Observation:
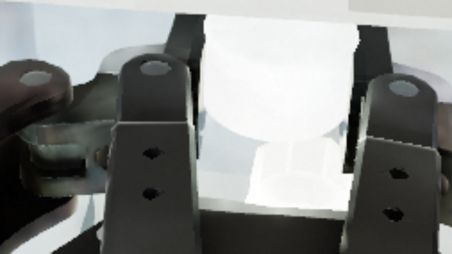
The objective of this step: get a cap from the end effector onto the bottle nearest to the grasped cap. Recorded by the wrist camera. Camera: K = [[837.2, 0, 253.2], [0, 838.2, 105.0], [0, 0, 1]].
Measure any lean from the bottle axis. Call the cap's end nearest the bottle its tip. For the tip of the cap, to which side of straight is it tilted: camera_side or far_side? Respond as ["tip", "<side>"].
["tip", "camera_side"]
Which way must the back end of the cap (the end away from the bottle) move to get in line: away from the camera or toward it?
Toward it
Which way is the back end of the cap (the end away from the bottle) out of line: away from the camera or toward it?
Away from the camera
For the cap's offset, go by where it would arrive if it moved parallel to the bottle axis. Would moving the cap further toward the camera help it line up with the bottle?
No
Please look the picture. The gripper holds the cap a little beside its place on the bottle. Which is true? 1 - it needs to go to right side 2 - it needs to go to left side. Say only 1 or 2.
1
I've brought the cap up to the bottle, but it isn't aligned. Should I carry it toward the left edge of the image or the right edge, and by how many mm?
The right edge, 8.4 mm
